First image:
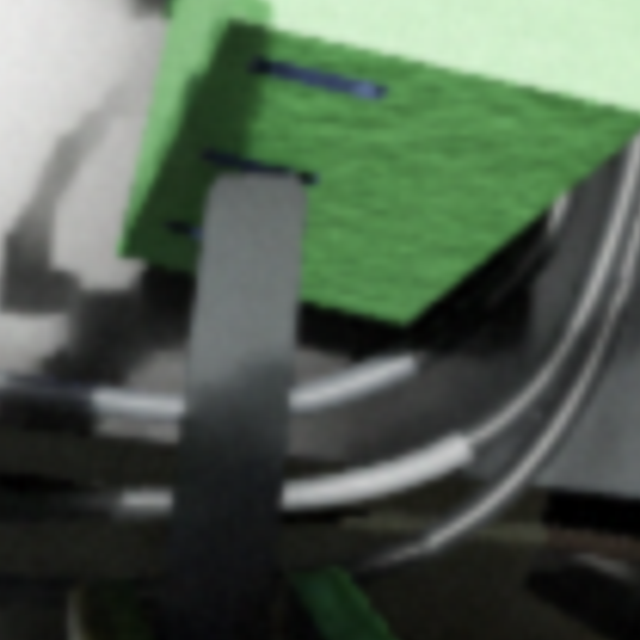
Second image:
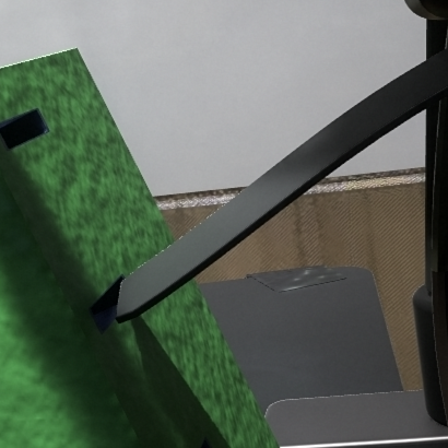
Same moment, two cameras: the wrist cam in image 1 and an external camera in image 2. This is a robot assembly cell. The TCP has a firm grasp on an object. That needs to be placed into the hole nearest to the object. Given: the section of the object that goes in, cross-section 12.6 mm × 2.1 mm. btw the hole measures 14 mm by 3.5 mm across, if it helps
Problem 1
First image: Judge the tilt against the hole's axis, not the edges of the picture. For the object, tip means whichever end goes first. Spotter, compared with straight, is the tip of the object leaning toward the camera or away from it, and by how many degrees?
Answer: Away from the camera, 8°
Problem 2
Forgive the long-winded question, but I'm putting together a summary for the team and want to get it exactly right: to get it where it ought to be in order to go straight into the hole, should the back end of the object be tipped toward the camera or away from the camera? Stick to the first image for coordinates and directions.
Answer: Away
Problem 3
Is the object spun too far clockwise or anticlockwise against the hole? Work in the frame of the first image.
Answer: anticlockwise
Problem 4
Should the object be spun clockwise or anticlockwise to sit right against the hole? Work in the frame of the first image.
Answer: clockwise
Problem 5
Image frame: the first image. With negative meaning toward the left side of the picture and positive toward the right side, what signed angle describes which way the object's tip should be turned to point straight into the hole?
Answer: +5°
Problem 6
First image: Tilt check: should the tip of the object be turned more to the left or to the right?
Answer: right
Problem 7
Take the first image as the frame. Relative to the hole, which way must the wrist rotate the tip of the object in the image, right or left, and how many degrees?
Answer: Right, 5 degrees
